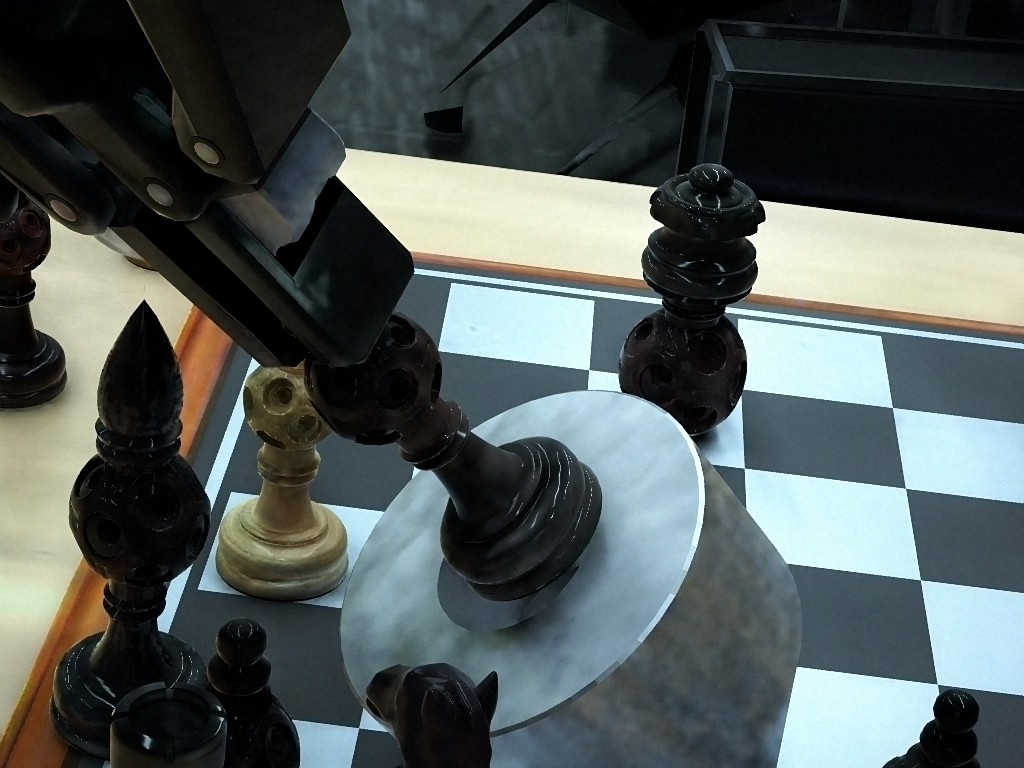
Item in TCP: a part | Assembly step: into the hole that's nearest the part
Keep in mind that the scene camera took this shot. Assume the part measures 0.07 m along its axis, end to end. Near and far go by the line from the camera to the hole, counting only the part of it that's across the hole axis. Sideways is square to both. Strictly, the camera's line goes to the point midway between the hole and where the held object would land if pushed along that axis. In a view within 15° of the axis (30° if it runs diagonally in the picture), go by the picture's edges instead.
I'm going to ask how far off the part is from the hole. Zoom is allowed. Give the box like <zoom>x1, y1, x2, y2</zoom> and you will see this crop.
<zoom>310, 308, 770, 768</zoom>
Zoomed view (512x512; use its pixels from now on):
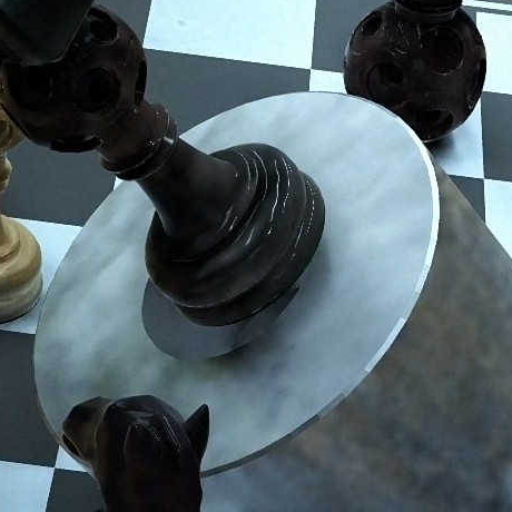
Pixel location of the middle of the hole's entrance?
(226, 275)
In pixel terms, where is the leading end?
(251, 251)
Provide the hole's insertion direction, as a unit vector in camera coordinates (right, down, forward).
[0.51, 0.61, 0.61]
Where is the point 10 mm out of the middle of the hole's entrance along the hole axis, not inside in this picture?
(193, 239)
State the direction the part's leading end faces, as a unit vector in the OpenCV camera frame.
[0.59, 0.61, 0.54]
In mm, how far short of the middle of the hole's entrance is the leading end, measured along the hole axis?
5.3 mm
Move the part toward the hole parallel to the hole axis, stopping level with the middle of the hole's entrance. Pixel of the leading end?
(268, 270)
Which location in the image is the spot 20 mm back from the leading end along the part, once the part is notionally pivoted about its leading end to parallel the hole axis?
(183, 174)
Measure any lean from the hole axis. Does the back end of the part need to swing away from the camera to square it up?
No
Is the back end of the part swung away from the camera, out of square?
Yes
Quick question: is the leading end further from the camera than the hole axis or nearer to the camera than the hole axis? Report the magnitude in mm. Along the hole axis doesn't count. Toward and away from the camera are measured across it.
5.7 mm nearer
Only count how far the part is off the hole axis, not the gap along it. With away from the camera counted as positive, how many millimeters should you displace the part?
5.7 mm
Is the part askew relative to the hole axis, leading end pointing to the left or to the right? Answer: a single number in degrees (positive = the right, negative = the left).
3.2
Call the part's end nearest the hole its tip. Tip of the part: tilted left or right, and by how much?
Right by 3.2°
